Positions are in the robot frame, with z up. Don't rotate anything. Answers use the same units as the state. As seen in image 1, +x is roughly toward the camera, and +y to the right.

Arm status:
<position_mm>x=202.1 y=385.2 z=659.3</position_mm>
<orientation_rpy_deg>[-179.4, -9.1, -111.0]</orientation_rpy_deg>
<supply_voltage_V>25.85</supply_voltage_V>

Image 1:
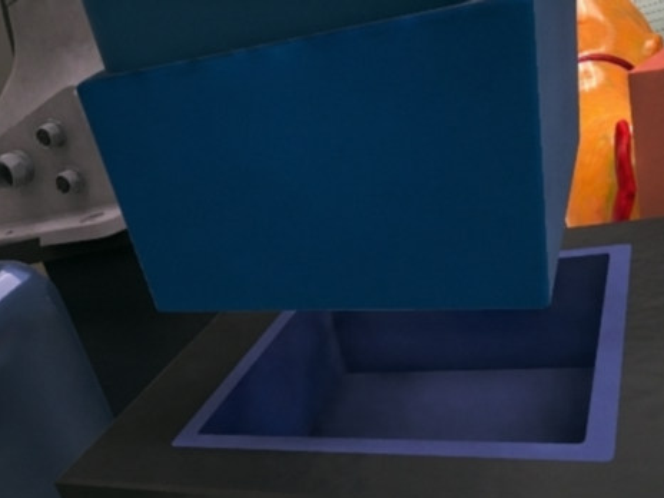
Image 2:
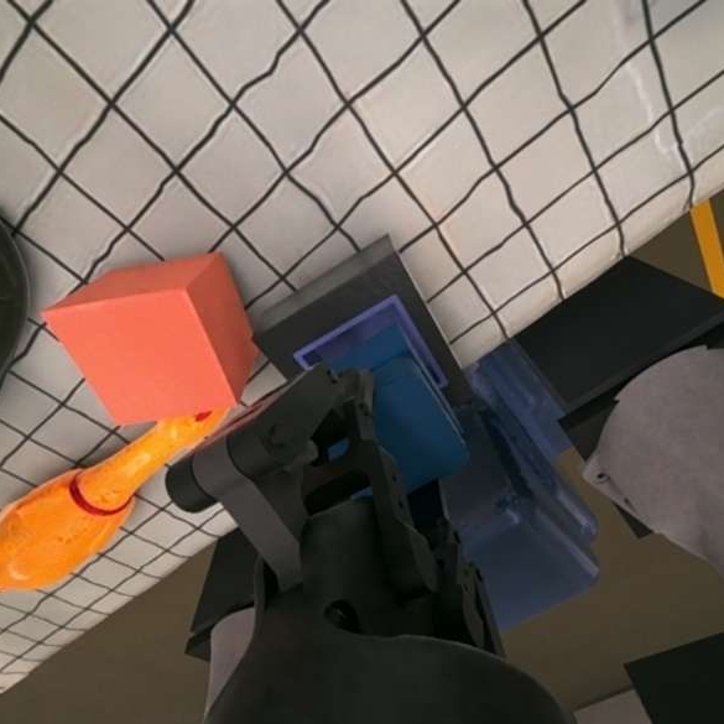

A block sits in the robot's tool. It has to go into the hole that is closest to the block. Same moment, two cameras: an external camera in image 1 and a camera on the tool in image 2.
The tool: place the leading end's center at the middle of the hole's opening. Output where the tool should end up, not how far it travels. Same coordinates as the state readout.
x=202.0 y=386.3 z=634.6

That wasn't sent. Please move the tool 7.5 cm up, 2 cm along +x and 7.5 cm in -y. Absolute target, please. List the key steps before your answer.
Now at x=202.1 y=385.2 z=659.3
Move by x=20.0 y=-75.0 z=75.0
x: 202.1 + 20.0 = 222.1
y: 385.2 - 75.0 = 310.2
z: 659.3 + 75.0 = 734.3
So: x=222.1 y=310.2 z=734.3
